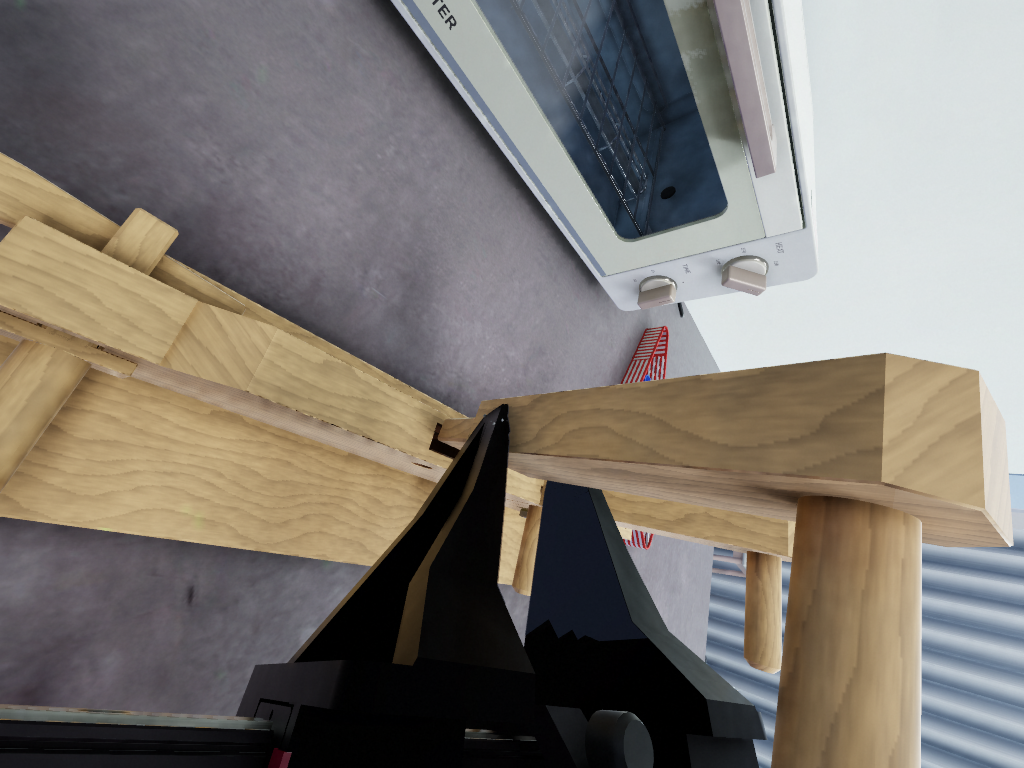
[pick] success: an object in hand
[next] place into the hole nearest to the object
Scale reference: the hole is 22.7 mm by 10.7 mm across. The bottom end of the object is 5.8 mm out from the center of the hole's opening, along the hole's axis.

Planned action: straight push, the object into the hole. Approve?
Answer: Not yet. Swing the object's tail end 17° farther from the camera, pivoting on its leading end. Twist it 2° counterclockwise, as seen from its tail end. Shift the object 3.0 mm down in the image. Then push it straight in.
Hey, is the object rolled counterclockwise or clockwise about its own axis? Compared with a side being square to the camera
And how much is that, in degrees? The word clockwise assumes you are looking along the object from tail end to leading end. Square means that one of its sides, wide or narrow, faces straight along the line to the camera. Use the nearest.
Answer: 20° clockwise
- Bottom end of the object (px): (461, 438)
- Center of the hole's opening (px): (452, 444)
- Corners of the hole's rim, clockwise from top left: (437, 423), (473, 441), (466, 464), (429, 448)
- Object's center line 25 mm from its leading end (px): (490, 439)
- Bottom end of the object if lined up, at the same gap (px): (461, 445)
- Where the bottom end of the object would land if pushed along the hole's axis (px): (452, 437)
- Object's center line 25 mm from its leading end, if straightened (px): (504, 440)
